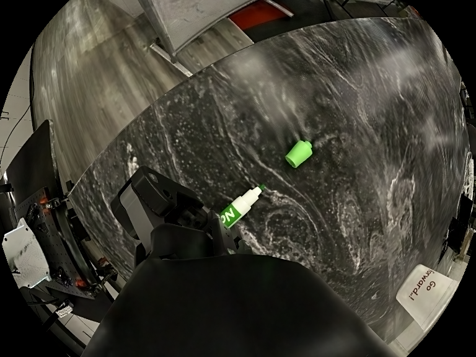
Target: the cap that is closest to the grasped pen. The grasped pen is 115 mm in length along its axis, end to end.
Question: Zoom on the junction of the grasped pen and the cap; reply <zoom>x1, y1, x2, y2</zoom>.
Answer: <zoom>230, 140, 330, 240</zoom>
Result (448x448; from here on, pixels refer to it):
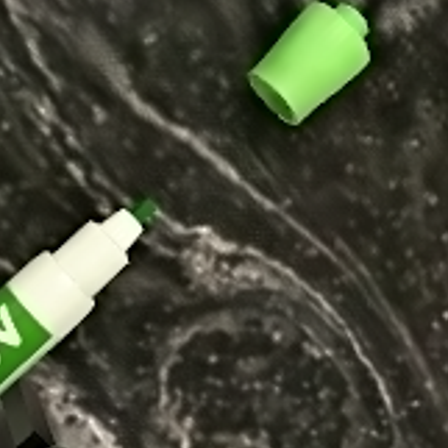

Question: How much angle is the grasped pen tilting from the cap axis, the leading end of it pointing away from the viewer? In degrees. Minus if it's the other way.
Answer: 5

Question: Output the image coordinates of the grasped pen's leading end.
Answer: [151, 203]

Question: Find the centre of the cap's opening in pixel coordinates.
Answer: [272, 99]

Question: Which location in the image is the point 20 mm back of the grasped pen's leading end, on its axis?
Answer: [82, 267]

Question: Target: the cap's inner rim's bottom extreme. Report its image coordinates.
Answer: [292, 121]

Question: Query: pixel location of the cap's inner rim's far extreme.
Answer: [267, 104]

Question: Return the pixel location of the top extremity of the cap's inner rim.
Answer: [252, 78]

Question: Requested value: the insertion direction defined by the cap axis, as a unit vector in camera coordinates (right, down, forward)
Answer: [0.73, -0.68, -0.04]

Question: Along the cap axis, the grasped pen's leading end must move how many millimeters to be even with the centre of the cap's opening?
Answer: 35.5 mm

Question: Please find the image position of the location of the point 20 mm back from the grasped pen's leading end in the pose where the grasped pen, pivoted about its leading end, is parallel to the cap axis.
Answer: [82, 267]

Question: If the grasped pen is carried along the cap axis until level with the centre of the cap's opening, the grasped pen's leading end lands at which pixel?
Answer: [268, 91]
